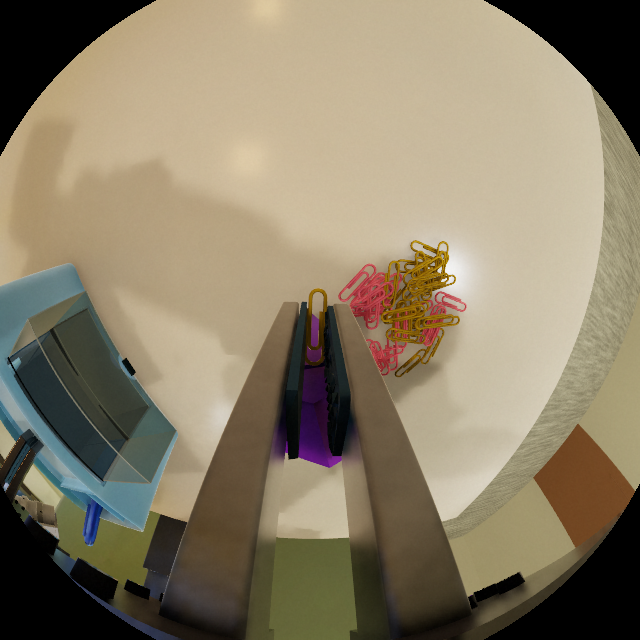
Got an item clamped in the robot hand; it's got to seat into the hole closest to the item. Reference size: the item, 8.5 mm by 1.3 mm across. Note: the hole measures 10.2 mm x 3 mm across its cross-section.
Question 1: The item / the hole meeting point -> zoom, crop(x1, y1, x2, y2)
crop(250, 300, 360, 410)
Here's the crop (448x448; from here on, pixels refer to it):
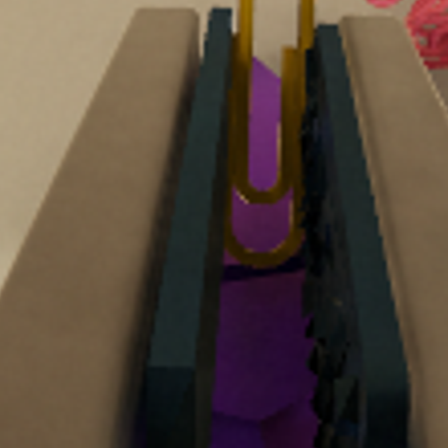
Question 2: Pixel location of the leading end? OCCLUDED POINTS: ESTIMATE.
(259, 268)
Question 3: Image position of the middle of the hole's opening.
(254, 269)
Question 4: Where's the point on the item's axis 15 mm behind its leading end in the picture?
(265, 108)
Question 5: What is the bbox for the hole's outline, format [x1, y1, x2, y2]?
[201, 254, 307, 284]
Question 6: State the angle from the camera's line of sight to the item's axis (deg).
77.5°
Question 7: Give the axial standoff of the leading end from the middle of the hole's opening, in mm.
1.3 mm
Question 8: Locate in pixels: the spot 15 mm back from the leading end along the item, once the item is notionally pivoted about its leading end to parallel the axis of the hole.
(229, 124)
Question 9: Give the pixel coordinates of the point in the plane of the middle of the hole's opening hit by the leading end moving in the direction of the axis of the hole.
(261, 279)
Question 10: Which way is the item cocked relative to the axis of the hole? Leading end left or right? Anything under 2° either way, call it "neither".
left
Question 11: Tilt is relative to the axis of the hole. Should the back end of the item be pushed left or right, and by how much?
Left, 13.7°
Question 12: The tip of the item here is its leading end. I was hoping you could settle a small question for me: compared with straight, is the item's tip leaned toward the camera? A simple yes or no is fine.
Yes
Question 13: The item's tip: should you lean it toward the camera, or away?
away
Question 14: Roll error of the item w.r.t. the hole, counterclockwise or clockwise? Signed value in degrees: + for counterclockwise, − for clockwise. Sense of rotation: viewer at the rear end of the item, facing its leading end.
-0.6
